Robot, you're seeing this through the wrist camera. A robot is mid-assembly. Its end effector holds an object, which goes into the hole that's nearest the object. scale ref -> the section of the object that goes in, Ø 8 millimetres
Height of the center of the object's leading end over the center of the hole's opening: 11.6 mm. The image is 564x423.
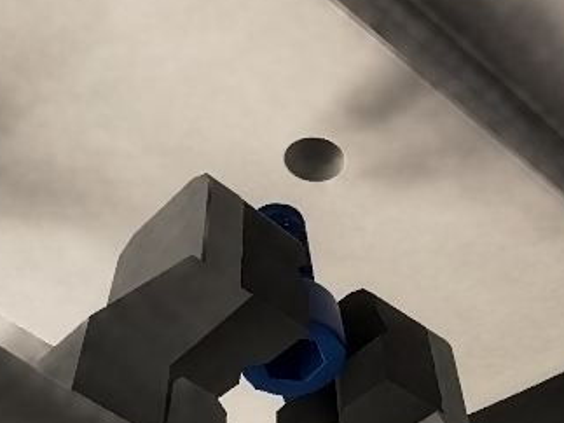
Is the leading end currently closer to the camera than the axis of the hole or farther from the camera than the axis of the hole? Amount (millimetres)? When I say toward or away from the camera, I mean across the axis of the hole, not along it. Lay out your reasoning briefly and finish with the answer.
Leading end at (276, 224), hole at (314, 160)
Gap along the axis ≈ 11.6 mm
Pushed straight in, it lands at (285, 167)
Its miss has a component of 10.8 px farther from the camera
Scale that way ≈ 4.73 px/mm
Offset = 10.8 / 4.73 = 2.3 mm
Final answer: 2.3 mm farther

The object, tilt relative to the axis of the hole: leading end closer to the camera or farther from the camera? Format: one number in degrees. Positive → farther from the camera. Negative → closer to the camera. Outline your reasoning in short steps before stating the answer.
If it were straight, the object would be seen about 49° from end-on
It's seen about 34° from end-on
Its back end leans 49 - 34 = 15° closer to the camera, so its leading end points farther from the camera
Final answer: 15

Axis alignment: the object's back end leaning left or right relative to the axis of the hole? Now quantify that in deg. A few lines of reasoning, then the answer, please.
Leading end at (276, 224)
20 mm back along its center line: (287, 314)
If it were straight, that would be at (257, 340)
The difference has a component of 25.8 px right
At about 8.09 px/mm, that's 25.8 / 8.09 = 3.2 mm
Its back end leans asin(3.2 / 20) = 9° that way, so its leading end points left
Final answer: 9 deg right
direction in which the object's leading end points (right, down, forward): [-0.04, -0.34, 0.94]
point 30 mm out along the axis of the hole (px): (293, 325)
